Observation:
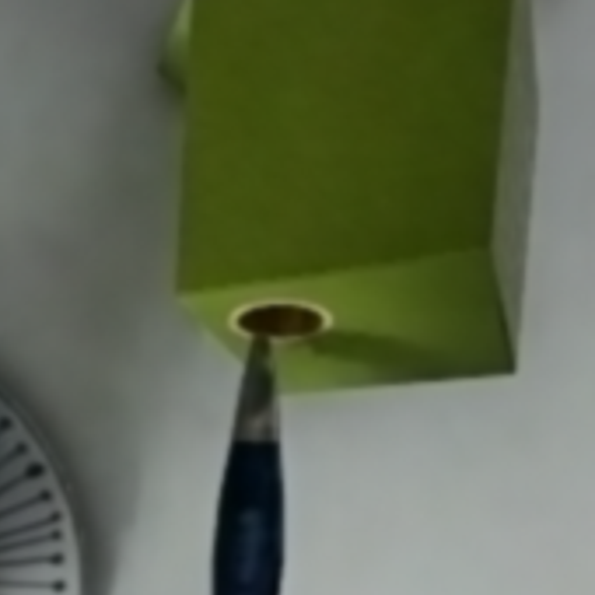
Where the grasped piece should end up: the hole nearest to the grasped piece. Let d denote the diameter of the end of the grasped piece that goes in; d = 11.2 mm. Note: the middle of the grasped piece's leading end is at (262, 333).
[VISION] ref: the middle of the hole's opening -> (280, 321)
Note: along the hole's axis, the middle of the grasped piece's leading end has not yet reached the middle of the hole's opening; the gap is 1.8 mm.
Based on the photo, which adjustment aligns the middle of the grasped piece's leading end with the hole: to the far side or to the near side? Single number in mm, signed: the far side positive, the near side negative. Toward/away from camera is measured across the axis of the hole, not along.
0.4
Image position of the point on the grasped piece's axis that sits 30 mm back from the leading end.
(248, 540)
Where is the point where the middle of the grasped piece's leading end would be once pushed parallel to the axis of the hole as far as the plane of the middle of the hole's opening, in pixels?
(263, 320)
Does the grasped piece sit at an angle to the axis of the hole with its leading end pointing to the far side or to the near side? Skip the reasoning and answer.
near side
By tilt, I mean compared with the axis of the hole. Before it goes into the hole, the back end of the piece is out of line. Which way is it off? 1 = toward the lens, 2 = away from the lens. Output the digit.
2
